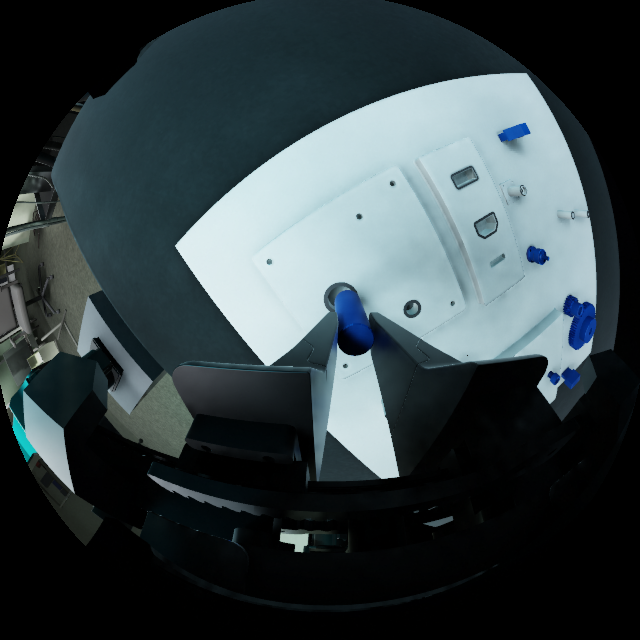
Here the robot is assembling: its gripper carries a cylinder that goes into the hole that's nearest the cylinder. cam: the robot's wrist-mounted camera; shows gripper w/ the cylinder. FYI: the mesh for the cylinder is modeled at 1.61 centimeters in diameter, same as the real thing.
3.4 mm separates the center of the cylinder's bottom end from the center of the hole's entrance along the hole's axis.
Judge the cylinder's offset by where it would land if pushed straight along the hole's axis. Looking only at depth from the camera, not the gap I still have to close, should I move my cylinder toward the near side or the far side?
Toward the near side.
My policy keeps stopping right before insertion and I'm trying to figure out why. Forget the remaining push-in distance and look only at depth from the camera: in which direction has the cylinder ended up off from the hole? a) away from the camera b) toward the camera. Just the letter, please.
a
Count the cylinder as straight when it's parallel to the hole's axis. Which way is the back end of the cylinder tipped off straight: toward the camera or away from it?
The back end is tipped away from the camera.
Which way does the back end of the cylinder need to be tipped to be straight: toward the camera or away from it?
The back end needs to be tipped toward the camera.
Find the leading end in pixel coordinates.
[347, 302]
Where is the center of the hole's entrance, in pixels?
[341, 299]
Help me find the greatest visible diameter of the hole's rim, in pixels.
27
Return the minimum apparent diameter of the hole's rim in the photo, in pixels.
25
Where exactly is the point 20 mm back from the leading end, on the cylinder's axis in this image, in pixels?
[350, 314]
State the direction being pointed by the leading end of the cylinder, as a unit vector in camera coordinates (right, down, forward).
[0.04, -0.41, 0.91]
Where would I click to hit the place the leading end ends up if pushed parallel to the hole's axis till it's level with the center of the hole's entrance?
[347, 300]
